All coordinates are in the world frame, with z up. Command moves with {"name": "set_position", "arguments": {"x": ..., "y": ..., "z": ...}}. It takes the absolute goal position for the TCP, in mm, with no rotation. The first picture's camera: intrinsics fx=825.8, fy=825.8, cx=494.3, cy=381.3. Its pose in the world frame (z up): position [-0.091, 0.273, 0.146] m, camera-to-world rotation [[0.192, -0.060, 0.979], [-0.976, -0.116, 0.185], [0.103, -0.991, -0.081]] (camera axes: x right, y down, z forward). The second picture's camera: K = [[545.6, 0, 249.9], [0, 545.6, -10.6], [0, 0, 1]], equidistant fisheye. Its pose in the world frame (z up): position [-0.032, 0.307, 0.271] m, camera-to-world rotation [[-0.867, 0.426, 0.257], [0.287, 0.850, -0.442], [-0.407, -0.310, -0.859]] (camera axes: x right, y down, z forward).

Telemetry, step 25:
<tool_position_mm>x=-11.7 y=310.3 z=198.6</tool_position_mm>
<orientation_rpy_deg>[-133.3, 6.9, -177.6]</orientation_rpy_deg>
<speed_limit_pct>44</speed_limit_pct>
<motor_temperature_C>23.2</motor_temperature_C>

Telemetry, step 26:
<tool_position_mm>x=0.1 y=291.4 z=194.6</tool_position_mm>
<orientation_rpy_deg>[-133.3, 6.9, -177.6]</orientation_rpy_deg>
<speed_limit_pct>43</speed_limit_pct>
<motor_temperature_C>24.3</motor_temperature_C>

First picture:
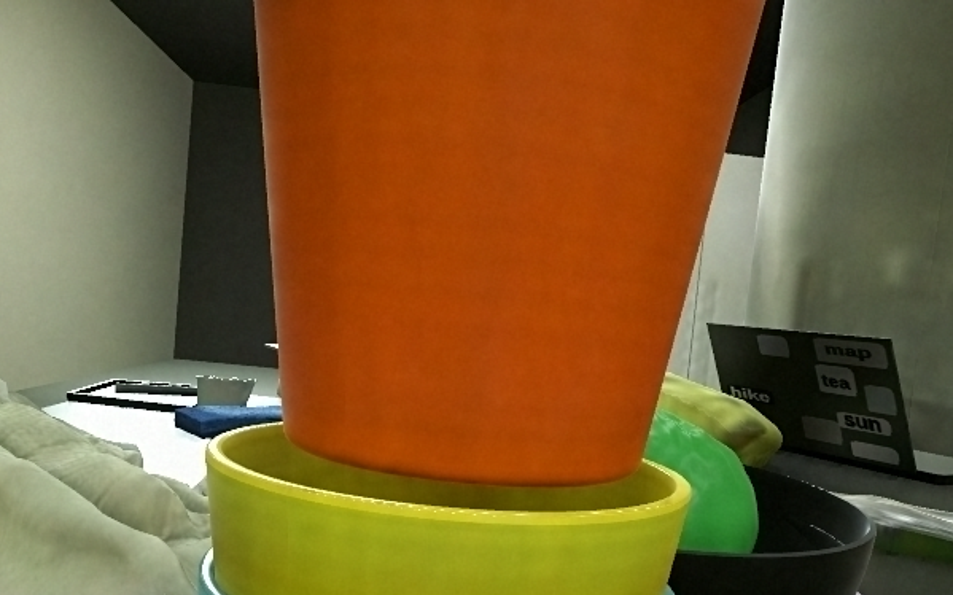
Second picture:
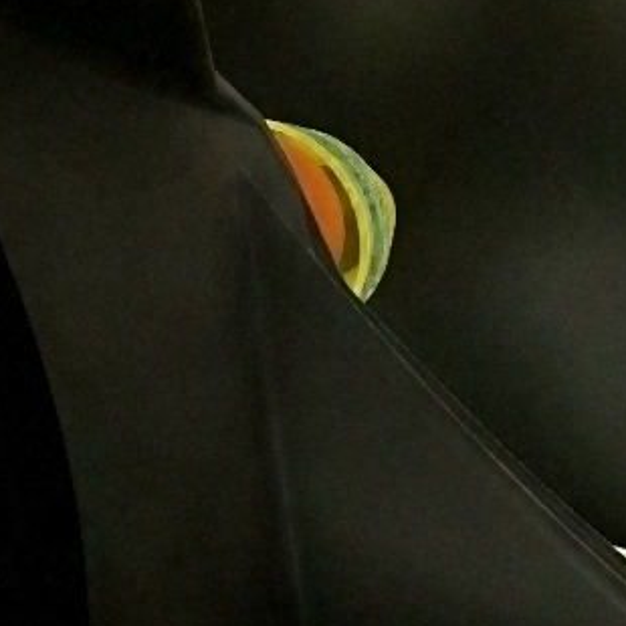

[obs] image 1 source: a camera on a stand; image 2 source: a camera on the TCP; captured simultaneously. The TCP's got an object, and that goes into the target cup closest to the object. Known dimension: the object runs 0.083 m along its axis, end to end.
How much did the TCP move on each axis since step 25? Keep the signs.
x=11.8 y=-18.9 z=-4.0
